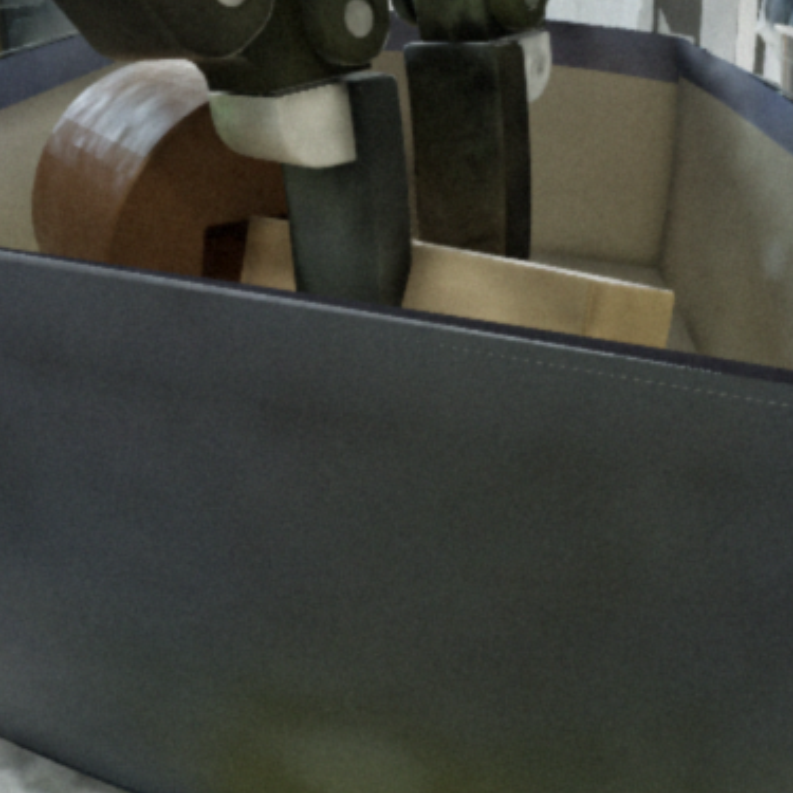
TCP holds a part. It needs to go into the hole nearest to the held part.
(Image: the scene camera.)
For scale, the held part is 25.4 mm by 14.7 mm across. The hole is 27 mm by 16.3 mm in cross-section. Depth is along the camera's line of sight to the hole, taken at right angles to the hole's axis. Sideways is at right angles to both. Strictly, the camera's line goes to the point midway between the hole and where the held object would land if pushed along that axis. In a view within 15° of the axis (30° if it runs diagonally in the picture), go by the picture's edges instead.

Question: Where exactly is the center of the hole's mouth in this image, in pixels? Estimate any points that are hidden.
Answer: (257, 255)

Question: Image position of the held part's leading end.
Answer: (295, 258)

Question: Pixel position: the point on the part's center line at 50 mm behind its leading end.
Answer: (480, 306)

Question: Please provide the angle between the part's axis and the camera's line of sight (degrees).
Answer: 36°

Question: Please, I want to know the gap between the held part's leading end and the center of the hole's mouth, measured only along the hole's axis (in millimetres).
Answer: 5.8 mm

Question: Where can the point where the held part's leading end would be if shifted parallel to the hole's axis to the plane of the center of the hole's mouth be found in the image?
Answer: (278, 248)

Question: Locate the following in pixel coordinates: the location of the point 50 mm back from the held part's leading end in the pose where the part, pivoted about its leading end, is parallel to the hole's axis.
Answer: (479, 376)

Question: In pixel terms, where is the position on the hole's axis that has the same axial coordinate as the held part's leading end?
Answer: (274, 265)

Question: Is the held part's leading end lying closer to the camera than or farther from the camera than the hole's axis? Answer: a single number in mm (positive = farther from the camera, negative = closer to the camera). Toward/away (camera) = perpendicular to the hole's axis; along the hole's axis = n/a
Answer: 4.1

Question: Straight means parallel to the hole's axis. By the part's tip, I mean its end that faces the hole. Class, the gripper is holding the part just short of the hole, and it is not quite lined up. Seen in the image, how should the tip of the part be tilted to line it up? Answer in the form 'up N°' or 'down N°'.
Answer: up 10°

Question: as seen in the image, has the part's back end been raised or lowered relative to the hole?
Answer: it's been raised.

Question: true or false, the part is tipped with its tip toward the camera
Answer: false

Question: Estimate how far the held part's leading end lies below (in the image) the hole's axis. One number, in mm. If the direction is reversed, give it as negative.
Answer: -3.5

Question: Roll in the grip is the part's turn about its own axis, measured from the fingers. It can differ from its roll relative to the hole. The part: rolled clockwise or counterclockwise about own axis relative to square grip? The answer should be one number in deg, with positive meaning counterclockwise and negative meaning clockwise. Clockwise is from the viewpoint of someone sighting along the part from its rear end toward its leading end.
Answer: -22

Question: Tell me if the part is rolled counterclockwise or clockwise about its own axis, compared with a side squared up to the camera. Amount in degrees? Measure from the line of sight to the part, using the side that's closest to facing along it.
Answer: Counterclockwise, 6°

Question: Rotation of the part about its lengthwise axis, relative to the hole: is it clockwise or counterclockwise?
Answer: Clockwise

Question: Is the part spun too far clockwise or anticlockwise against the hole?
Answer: clockwise
